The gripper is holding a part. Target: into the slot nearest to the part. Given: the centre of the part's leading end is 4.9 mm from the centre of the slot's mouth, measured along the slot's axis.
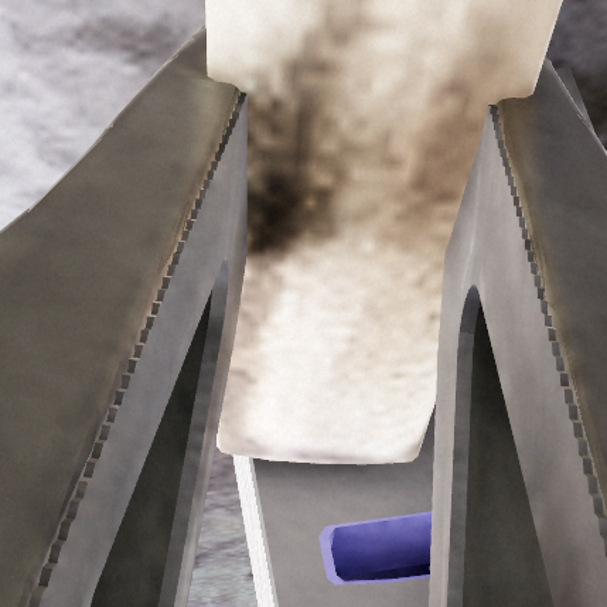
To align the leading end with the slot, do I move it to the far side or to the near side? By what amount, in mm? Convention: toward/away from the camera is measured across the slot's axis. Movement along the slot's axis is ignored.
near side, 6.4 mm
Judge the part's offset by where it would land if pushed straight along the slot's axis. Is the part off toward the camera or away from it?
away
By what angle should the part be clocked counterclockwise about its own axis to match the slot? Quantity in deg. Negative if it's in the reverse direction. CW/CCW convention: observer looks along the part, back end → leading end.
12
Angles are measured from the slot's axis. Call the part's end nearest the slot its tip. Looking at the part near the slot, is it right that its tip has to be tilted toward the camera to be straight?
Yes
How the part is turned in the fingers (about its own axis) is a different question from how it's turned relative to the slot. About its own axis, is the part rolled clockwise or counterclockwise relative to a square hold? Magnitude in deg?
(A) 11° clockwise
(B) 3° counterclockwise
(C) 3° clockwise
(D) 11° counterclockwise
B
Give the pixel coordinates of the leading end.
[317, 438]
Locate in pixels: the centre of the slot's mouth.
[435, 543]
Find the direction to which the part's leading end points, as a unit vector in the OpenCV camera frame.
[-0.06, 0.48, 0.88]
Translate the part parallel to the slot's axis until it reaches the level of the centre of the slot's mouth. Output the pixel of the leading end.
[314, 458]
